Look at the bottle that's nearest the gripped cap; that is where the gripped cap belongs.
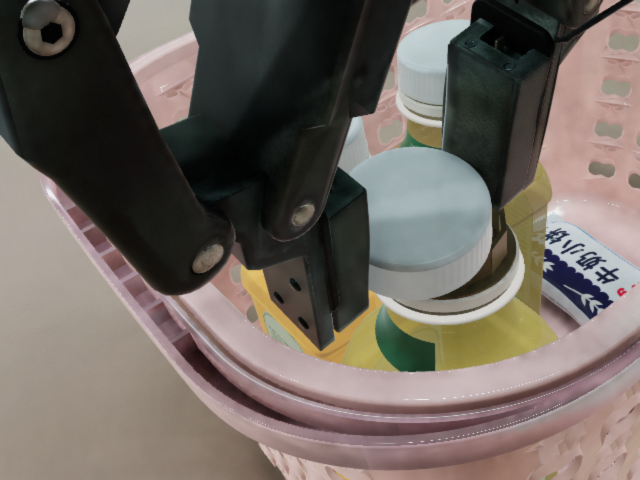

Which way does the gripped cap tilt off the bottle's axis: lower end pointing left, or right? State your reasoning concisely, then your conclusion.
Lower end at [412, 234]
10 mm back along its center line: [410, 210]
If it were straight, that would be at [409, 204]
The difference has a component of 1.2 px right
At about 4.17 px/mm, that's 1.2 / 4.17 = 0.3 mm
Its tail end leans asin(0.3 / 10) = 2° that way, so its lower end points left
=> left

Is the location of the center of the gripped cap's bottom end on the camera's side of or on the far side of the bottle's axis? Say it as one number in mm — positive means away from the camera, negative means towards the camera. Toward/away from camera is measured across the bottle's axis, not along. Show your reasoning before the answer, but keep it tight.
Lower end at [412, 234], bottle at [441, 222]
Gap along the axis ≈ 4.2 mm
Pushed straight on, it lands at [413, 247]
Its miss has a component of 21.7 px towards the camera
Scale that way ≈ 2.57 px/mm
Offset = 21.7 / 2.57 = 8.4 mm
=> -8.4

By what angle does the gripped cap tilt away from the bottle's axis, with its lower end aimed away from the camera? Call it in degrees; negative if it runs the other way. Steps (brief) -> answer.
Lower end at [412, 234]
10 mm back along its center line: [410, 210]
If it were straight, that would be at [409, 204]
The difference has a component of 5.4 px towards the camera
At about 2.63 px/mm, that's 5.4 / 2.63 = 2.1 mm
Its tail end leans asin(2.1 / 10) = 12° that way, so its lower end points away from the camera
=> 12
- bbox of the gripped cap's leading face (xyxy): [335, 176, 491, 300]
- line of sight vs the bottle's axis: 49°
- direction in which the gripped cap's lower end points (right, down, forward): [0.14, 0.59, 0.80]
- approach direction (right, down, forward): [0.16, 0.74, 0.65]
